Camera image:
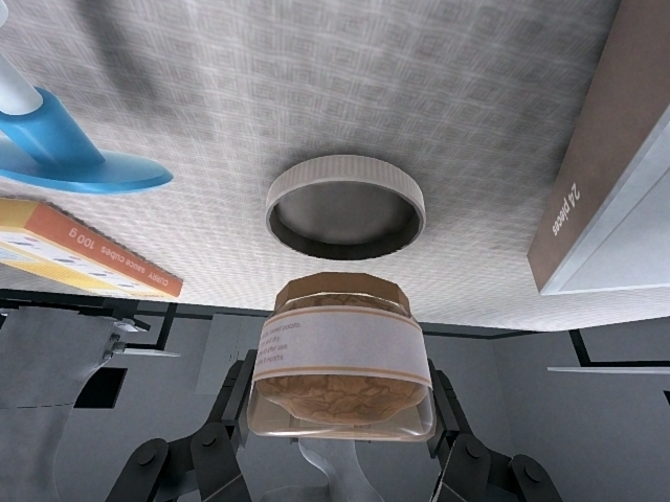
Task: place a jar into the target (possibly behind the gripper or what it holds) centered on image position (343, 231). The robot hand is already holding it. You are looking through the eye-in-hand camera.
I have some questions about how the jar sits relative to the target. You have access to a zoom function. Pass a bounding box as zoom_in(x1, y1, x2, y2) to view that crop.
zoom_in(120, 100, 520, 500)
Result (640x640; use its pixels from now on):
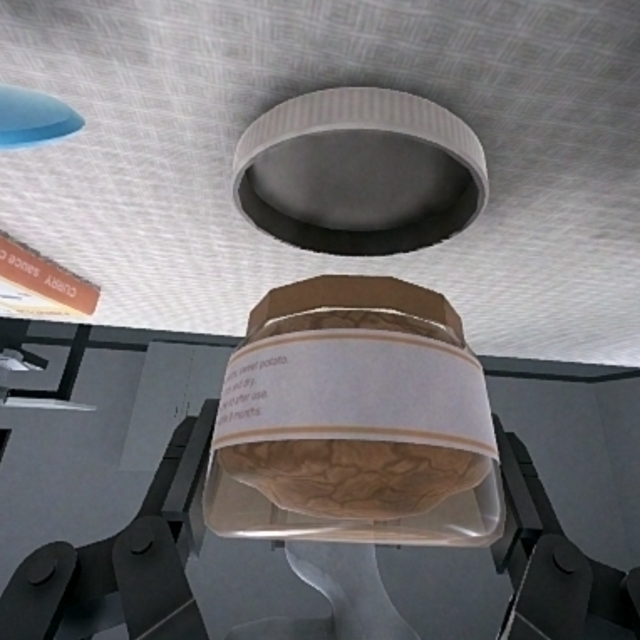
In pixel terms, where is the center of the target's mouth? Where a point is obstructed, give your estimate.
(357, 209)
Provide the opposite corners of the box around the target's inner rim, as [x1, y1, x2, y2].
[238, 130, 477, 256]
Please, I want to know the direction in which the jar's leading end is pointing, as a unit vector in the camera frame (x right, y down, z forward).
[0.03, -0.81, 0.59]
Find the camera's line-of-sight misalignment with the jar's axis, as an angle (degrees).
66
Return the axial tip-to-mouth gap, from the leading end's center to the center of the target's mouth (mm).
31.7
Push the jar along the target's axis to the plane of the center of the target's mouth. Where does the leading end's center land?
(356, 248)
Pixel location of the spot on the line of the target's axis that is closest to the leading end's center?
(354, 302)
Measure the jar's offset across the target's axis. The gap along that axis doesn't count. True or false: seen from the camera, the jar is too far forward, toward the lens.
False
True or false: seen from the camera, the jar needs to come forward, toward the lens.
True
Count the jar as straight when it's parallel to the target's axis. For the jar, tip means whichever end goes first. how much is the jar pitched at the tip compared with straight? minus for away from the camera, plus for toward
-10°
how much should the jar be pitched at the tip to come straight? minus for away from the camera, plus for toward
+10°
